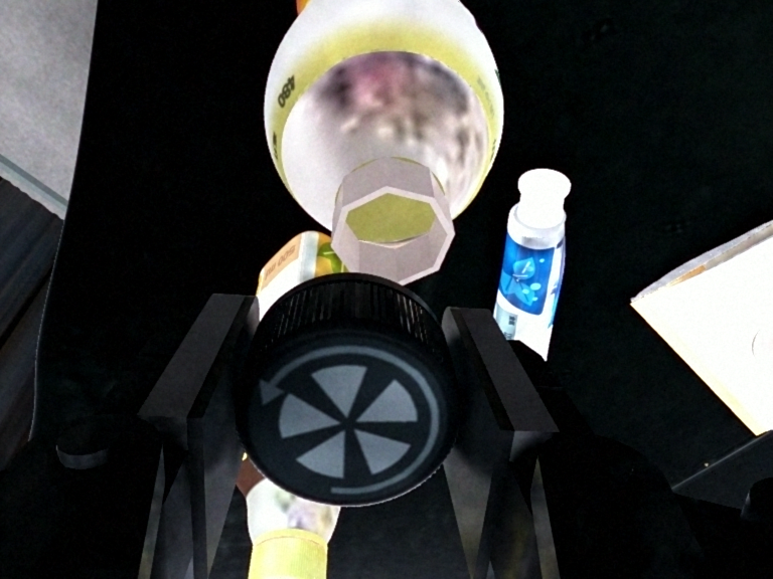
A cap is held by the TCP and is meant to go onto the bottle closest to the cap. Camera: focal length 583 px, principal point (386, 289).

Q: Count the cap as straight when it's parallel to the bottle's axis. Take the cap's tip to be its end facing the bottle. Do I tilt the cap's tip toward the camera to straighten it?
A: Yes.
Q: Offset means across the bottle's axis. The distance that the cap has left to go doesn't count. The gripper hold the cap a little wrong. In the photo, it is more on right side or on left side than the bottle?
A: Left side
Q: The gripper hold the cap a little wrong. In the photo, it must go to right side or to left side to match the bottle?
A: Right side
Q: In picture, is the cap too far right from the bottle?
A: No
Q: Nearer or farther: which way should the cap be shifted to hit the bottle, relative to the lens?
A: Farther
